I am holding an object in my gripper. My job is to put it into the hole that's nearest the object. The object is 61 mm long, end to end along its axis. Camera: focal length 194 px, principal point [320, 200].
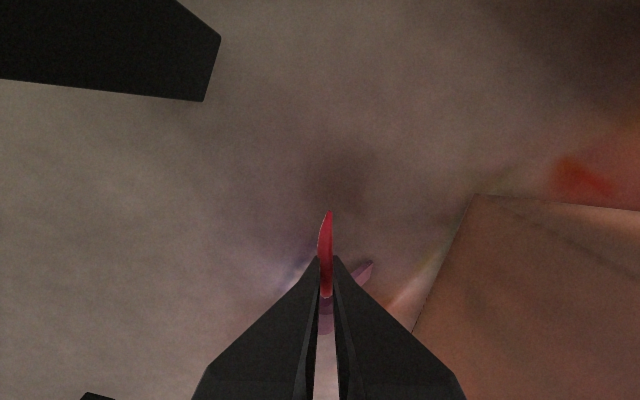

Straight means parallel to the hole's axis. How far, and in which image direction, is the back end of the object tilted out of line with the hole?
6° to the left
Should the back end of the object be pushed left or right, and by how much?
Right, 6°
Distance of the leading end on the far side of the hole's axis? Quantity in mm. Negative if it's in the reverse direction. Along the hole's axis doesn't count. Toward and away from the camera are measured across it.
-5.0
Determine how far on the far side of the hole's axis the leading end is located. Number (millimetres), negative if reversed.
-5.0
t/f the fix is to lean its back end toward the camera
false
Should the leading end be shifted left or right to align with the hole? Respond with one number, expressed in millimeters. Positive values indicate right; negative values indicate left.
-0.9
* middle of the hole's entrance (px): [324, 299]
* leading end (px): [326, 295]
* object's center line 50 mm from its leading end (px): [325, 228]
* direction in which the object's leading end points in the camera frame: [0.01, 0.90, 0.44]
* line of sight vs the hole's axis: 40°
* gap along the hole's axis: 9.9 mm
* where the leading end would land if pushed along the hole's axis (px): [324, 306]
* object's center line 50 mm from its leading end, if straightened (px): [336, 226]
